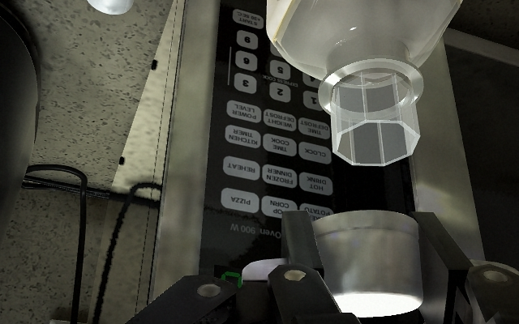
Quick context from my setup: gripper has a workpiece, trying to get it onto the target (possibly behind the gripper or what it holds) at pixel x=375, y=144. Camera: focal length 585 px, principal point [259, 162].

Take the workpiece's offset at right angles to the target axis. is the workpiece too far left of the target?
yes

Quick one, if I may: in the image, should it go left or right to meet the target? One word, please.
right

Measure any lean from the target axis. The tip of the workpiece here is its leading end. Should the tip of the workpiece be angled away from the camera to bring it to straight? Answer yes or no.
yes

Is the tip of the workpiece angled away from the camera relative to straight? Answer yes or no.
no

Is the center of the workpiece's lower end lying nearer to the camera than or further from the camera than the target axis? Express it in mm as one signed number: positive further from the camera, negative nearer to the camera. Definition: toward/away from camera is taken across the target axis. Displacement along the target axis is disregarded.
1.7

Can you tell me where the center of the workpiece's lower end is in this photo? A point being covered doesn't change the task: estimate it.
[360, 229]

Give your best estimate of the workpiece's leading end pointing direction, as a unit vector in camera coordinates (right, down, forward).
[0.00, -0.90, 0.44]

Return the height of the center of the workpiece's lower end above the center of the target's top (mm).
26.9

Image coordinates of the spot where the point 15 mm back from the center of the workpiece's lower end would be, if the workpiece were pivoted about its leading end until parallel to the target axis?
[364, 280]

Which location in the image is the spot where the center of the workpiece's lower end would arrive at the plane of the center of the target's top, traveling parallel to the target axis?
[354, 149]

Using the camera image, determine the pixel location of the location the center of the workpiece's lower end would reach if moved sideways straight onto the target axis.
[383, 225]
